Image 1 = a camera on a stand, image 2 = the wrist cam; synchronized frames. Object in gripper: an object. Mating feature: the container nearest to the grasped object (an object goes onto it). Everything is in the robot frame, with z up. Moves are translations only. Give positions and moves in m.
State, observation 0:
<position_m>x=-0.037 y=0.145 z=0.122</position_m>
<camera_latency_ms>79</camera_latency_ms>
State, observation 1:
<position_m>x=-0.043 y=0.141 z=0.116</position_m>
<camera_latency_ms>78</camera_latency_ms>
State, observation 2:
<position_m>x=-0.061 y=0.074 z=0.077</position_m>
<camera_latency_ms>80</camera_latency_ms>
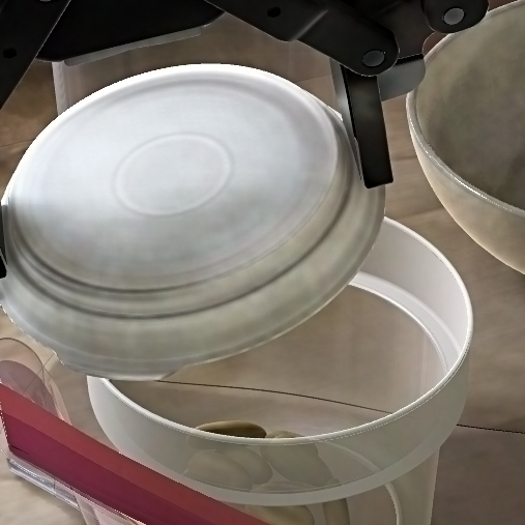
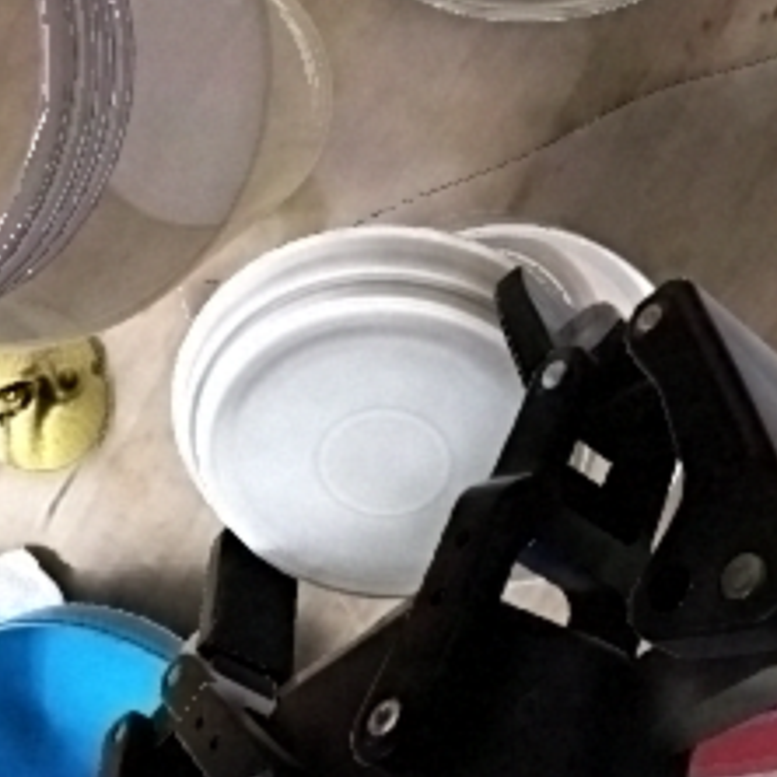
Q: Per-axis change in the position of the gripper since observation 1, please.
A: x=-0.018 y=-0.067 z=-0.039
